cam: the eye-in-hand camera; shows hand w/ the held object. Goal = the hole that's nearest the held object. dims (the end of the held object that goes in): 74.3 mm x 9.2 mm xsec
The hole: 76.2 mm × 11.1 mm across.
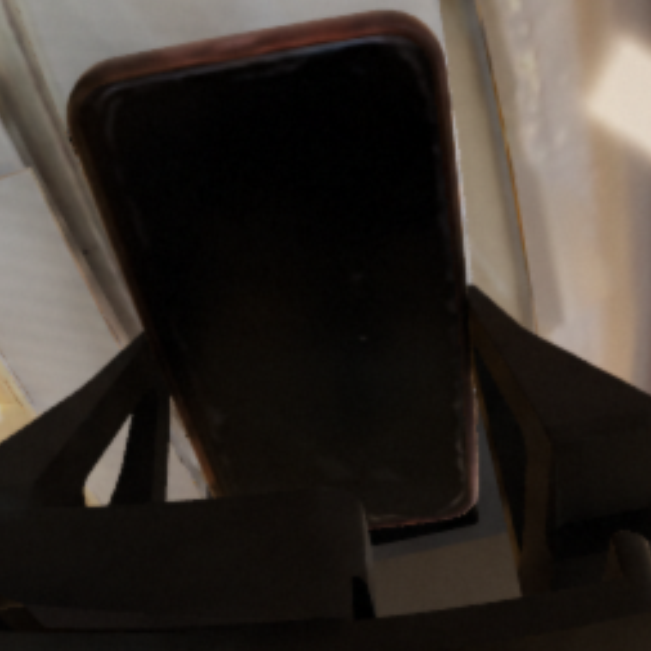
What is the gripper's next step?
Swing the held object's rear end 4.5° left, pivoting on its leading end. Roll it 3.0° counterclockwise, as seen from its rear end. Move the held object 9 mm farther from the camera. Then push it straight in.
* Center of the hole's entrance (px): (360, 534)
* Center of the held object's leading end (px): (354, 521)
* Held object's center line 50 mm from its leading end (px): (327, 412)
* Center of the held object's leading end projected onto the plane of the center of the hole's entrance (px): (367, 555)
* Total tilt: 4.6°
